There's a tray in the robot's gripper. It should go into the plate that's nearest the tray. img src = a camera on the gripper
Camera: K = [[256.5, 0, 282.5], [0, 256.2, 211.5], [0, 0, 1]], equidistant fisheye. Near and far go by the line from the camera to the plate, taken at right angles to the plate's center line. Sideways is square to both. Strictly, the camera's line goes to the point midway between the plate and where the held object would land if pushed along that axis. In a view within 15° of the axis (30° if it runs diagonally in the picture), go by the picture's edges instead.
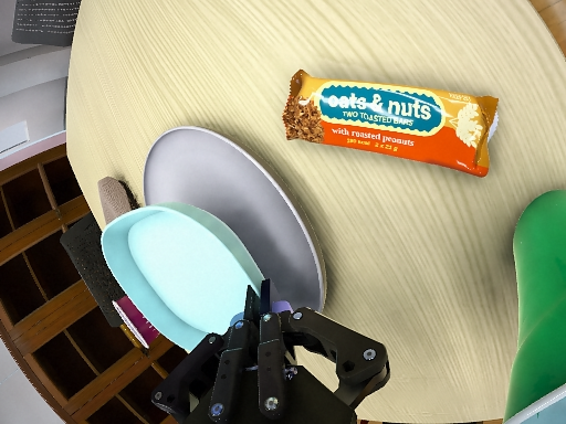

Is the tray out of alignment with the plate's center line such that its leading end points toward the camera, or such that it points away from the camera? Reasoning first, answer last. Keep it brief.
If it were straight, the tray would be seen about 68° from end-on
It's seen about 57° from end-on
Its rear end leans 68 - 57 = 11° toward the camera, so its leading end points away from the camera
So: away

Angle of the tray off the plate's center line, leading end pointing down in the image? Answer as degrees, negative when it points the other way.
-11
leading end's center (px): (196,281)
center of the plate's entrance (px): (209,251)
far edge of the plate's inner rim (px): (179,277)
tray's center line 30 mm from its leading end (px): (180,302)
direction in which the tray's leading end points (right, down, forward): [0.29, -0.46, 0.84]
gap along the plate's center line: 34.7 mm
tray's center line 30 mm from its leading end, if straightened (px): (174,299)
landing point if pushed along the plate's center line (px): (220,263)
